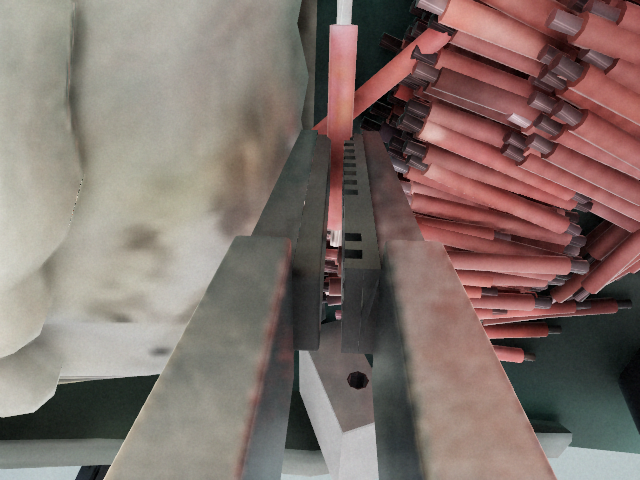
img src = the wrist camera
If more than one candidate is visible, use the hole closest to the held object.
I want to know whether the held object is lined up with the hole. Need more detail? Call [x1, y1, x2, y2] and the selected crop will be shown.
[110, 80, 500, 470]
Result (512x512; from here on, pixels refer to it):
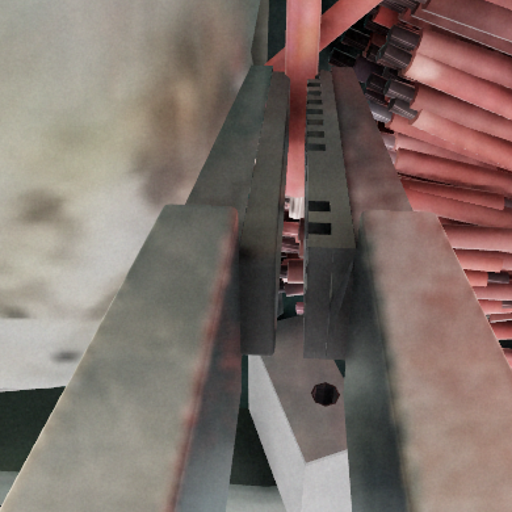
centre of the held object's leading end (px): (296, 216)
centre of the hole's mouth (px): (325, 394)
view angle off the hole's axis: 36.4°
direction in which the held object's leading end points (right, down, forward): [-0.01, 0.87, 0.49]
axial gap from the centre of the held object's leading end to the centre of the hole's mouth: 53 mm
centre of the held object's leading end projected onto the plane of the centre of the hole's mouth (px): (286, 398)
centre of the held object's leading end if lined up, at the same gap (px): (346, 213)

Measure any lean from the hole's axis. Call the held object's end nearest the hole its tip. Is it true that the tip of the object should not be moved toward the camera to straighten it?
Yes

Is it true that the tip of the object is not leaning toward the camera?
No

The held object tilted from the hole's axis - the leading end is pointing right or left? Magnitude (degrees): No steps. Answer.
1.2° right

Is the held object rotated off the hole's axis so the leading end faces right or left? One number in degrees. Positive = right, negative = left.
1.2

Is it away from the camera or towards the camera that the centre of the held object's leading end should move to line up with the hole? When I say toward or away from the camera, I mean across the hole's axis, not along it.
away
